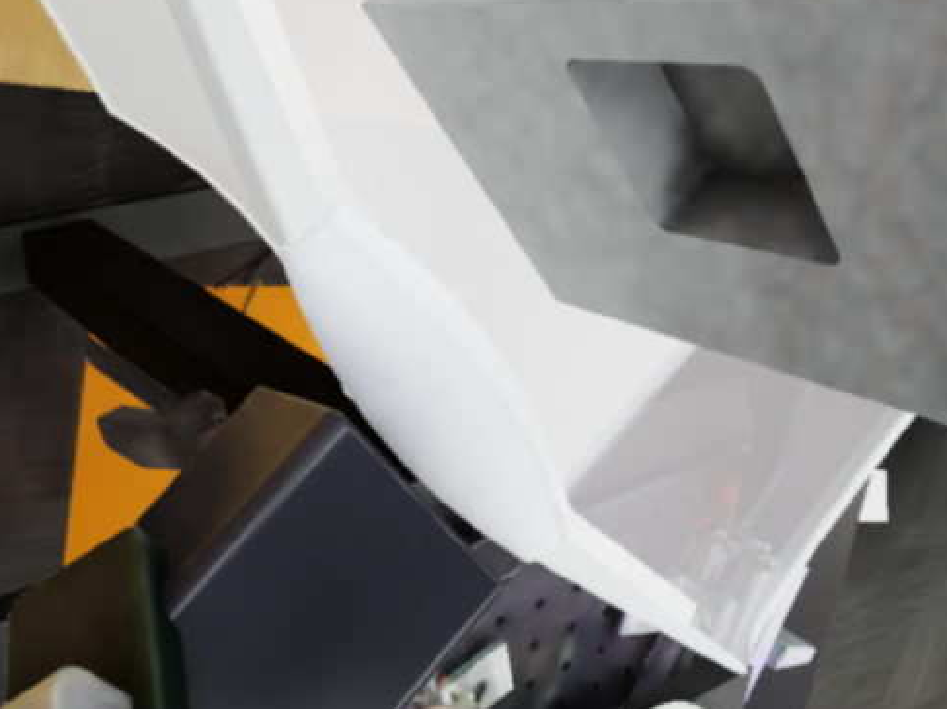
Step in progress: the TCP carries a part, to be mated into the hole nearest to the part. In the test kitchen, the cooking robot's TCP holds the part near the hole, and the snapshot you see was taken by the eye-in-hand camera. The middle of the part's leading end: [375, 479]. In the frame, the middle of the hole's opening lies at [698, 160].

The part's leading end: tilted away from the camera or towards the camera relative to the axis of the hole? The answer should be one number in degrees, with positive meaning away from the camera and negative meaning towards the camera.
1.4
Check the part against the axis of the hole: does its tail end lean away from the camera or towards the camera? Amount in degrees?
1.4° towards
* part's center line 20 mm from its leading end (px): [280, 584]
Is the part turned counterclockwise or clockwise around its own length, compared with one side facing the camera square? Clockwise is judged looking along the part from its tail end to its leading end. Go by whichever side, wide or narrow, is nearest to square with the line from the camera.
clockwise
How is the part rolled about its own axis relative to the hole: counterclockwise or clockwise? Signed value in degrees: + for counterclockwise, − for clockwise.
14.5
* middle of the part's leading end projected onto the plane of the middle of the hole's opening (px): [676, 150]
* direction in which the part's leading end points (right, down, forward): [0.68, -0.72, 0.13]
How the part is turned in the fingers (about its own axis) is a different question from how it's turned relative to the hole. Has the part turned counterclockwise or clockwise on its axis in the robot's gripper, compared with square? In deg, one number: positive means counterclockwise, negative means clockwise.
17.7
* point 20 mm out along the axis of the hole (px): [609, 257]
